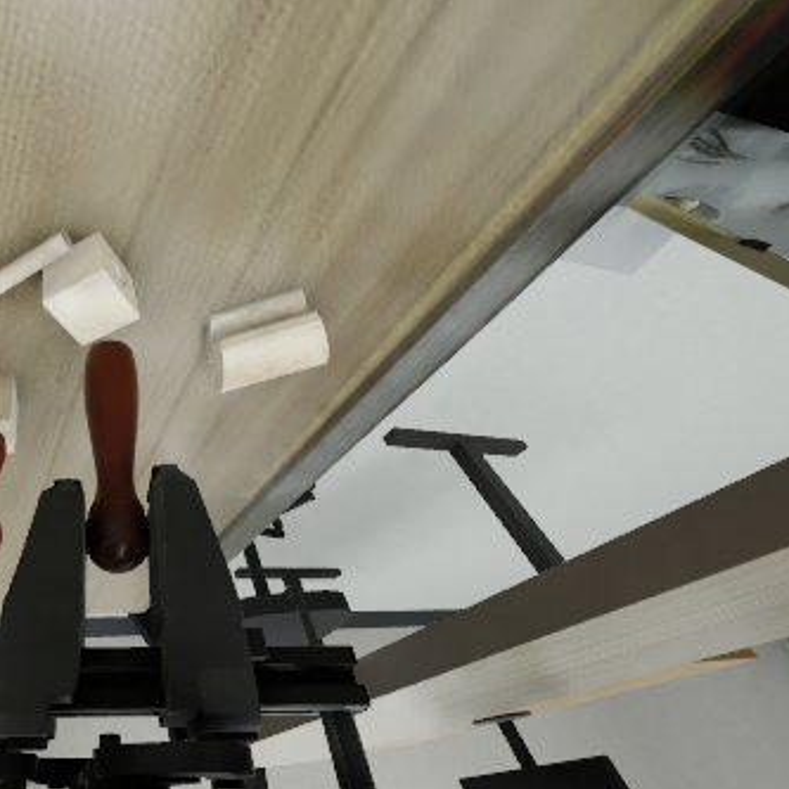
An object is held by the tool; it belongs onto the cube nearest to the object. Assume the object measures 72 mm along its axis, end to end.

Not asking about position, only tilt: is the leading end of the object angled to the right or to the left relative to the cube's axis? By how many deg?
3° right
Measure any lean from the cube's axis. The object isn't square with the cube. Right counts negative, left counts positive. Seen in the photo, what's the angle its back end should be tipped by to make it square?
-3°
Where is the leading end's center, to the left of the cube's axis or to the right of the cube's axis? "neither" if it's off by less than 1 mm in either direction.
right
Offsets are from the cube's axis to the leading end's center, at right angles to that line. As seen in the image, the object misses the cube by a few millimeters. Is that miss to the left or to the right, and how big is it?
To the right, 4.9 mm
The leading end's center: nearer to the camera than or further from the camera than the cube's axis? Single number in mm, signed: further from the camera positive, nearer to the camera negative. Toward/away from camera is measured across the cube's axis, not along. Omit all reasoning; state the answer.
2.5
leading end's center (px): (109, 355)
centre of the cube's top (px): (92, 311)
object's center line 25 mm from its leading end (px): (112, 412)
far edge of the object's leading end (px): (111, 370)
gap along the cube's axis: 21.9 mm
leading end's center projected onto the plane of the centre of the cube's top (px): (104, 315)
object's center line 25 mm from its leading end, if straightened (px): (116, 411)
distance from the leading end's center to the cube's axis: 5.5 mm
